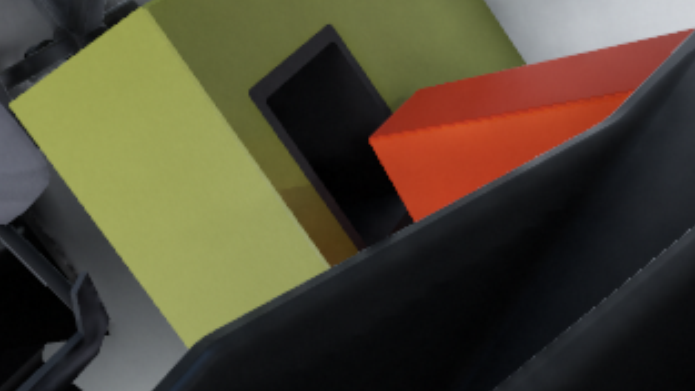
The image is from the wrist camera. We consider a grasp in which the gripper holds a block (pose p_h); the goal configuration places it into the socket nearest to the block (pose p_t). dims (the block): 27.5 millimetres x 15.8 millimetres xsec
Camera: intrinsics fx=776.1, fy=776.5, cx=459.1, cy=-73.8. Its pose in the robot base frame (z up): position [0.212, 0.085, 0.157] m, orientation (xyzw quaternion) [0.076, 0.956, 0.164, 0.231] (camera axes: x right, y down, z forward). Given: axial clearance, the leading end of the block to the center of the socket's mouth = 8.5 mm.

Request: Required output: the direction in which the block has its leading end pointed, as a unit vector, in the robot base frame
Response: [0.95, 0.28, -0.12]
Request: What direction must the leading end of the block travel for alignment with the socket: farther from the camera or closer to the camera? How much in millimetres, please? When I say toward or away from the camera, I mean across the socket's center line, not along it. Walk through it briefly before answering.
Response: Leading end at (428, 177), socket at (352, 142)
Gap along the axis ≈ 8.5 mm
Pushed straight in, it lands at (396, 189)
Its miss has a component of 26.3 px farther from the camera
Scale that way ≈ 3.99 px/mm
Offset = 26.3 / 3.99 = 6.6 mm
Answer: 6.6 mm closer
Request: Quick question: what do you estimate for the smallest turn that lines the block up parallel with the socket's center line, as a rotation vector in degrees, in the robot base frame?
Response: [3, -6, 7]
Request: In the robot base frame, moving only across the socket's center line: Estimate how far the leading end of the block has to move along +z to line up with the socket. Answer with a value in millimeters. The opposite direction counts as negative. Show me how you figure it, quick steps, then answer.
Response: Move down in the image ≈ -10.6 mm, along [-0.36, 0.86, 0.37]
Move farther from the camera ≈ -6.6 mm, along [-0.14, 0.34, -0.93]
z: -10.6 × 0.37 + -6.6 × -0.93 = 2.2 mm
Answer: 2.2
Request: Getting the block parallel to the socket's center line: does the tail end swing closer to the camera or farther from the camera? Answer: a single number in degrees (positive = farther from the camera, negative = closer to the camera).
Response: 4
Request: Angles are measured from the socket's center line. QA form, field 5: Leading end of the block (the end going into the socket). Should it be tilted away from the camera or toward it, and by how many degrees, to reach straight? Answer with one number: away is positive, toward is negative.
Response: -4°
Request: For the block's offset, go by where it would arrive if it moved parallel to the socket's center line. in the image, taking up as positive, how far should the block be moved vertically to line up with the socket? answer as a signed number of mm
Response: +10.6 mm
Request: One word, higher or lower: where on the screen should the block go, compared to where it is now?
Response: higher
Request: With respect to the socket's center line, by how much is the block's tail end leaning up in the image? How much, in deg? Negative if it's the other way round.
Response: -9
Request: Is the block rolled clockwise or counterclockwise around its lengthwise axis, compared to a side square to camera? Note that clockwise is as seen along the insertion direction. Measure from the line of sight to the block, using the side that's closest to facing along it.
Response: Counterclockwise
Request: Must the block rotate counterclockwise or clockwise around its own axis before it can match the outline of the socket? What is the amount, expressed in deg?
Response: 1° counterclockwise
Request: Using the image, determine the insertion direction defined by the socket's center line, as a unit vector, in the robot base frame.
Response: [0.92, 0.39, 0.00]
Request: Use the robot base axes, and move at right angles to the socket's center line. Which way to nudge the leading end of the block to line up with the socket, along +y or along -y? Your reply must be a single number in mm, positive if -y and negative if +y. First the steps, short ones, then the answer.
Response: Move down in the image ≈ -10.6 mm, along [-0.36, 0.86, 0.37]
Move farther from the camera ≈ -6.6 mm, along [-0.14, 0.34, -0.93]
y: -10.6 × 0.86 + -6.6 × 0.34 = -11.4 mm
Answer: 11.4
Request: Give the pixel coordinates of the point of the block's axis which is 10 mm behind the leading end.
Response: (470, 172)
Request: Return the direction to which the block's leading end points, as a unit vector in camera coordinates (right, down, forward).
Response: [-0.73, 0.29, 0.62]
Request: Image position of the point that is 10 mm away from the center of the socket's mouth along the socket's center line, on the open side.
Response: (390, 126)
